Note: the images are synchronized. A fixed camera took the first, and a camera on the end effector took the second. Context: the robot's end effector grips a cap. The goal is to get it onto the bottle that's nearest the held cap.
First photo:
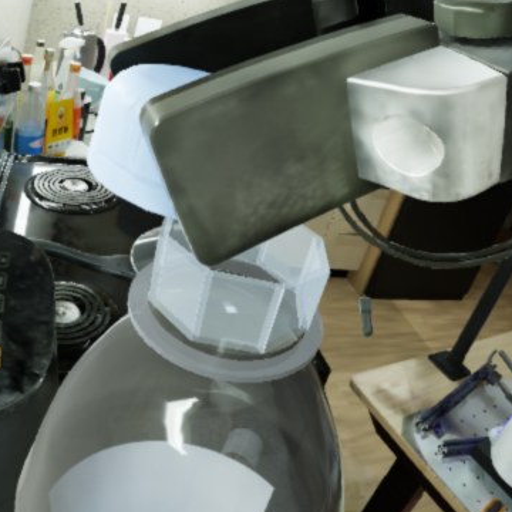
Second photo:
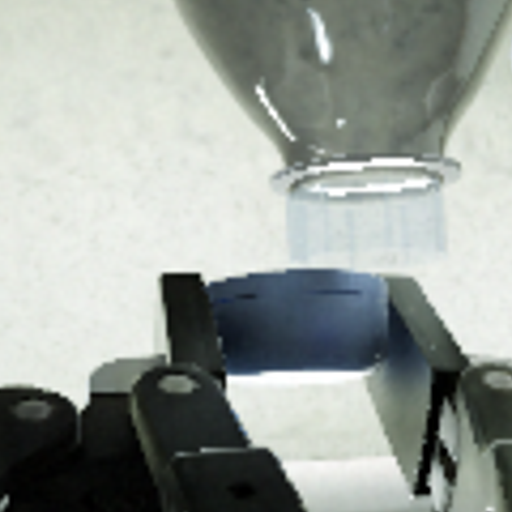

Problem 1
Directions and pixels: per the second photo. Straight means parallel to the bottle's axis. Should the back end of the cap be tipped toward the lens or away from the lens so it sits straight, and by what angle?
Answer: Away from the lens, 4°
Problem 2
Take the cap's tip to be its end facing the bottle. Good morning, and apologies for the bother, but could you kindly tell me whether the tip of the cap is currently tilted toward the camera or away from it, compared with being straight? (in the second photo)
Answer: Away
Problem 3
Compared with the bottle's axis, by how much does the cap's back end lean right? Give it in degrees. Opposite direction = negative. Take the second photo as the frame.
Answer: 1
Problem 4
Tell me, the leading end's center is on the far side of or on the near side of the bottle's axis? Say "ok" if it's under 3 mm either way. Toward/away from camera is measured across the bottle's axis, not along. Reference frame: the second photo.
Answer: Far side
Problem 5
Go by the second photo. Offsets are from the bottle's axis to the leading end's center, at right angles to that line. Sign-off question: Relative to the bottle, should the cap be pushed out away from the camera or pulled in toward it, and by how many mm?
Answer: In toward the camera, 4 mm
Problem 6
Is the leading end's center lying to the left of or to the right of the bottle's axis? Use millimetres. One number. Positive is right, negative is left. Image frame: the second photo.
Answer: -13
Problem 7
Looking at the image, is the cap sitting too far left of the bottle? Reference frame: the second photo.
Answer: Yes
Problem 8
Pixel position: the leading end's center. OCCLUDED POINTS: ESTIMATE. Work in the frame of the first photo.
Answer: (186, 178)
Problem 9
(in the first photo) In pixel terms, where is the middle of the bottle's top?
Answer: (246, 235)
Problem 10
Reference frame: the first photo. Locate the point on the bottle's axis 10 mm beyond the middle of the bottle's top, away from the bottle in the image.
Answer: (263, 174)
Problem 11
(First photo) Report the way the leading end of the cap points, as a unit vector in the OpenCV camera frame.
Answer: [-0.39, 0.80, 0.45]
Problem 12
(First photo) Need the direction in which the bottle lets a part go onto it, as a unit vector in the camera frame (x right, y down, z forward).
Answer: [-0.33, 0.81, 0.49]
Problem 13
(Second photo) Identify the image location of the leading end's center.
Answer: (290, 287)
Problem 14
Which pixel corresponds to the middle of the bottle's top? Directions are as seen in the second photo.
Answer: (370, 261)
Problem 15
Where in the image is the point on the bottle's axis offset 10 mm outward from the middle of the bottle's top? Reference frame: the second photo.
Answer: (373, 323)
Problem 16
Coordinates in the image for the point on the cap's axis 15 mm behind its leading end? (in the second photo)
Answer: (295, 377)
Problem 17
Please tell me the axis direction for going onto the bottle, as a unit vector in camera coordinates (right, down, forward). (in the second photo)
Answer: [-0.02, -1.00, 0.09]
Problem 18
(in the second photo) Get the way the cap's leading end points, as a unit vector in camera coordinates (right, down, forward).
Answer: [-0.02, -0.99, 0.17]
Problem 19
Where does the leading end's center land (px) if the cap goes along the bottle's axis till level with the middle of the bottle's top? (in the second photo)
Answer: (290, 268)
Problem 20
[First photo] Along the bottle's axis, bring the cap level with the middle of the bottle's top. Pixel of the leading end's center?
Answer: (182, 196)
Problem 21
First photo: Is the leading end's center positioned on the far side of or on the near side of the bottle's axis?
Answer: Far side
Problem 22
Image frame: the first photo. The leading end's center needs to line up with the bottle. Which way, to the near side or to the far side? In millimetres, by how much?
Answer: Near side, 8 mm
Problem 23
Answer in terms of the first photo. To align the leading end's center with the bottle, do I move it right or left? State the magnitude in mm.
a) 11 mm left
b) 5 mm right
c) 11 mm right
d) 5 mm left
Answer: c
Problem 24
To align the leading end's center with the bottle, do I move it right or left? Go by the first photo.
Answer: Right
